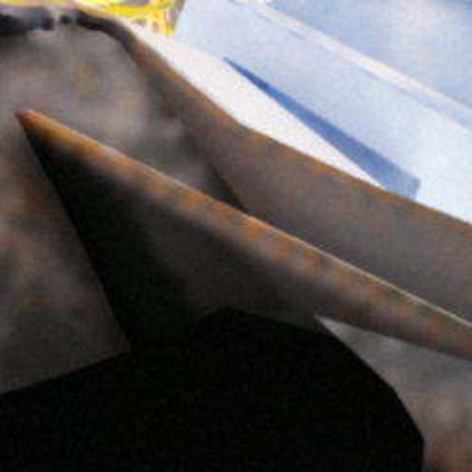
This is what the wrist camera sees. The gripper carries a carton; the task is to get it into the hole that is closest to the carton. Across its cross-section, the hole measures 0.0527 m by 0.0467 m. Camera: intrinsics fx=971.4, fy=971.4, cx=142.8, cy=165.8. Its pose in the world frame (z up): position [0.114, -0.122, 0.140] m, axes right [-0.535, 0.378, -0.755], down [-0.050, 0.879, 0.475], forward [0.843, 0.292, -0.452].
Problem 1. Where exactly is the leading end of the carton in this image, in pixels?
(231, 240)
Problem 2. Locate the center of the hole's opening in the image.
(249, 243)
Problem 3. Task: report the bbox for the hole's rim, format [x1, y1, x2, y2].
[127, 56, 423, 471]
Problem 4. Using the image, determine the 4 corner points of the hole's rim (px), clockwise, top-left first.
(224, 56), (423, 181), (280, 471), (127, 285)
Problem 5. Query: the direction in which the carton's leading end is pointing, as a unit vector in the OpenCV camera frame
[0.81, 0.26, 0.52]
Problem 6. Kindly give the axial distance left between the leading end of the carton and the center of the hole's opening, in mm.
3.6
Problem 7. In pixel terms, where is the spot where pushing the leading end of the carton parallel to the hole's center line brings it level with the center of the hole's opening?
(248, 244)
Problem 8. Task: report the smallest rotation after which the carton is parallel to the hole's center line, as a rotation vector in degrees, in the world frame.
[-4, 0, 0]
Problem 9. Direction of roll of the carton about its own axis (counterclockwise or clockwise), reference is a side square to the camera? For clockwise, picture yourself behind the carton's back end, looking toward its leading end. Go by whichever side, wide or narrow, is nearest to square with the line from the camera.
Clockwise
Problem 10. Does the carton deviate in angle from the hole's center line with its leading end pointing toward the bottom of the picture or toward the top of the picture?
Down
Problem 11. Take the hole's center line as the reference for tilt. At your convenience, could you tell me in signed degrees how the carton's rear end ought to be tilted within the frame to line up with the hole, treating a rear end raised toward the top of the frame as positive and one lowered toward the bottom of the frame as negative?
-4°
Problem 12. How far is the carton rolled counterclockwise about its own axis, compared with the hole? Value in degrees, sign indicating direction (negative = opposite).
-3
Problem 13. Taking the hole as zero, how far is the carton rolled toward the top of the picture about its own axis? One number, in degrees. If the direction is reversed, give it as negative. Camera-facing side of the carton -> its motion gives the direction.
-3
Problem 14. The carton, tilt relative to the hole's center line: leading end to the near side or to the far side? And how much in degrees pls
0°
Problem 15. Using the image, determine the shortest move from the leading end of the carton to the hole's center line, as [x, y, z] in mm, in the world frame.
[-0.2, -0.2, -0.1]
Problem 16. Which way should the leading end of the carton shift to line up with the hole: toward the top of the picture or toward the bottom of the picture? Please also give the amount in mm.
0.2 mm up
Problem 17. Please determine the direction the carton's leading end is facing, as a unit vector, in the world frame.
[0.00, 0.69, -0.72]
